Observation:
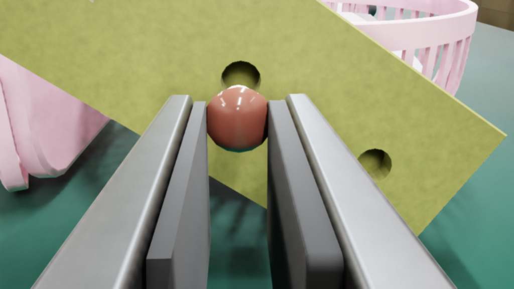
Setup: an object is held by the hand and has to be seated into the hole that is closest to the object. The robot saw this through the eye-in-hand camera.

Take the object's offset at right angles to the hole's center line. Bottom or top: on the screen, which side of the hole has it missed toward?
top
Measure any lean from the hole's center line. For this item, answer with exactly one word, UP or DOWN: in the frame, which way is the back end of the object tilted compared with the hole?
DOWN
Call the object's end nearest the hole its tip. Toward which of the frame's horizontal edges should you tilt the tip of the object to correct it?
Toward the bottom edge
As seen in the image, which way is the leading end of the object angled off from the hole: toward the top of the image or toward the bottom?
top
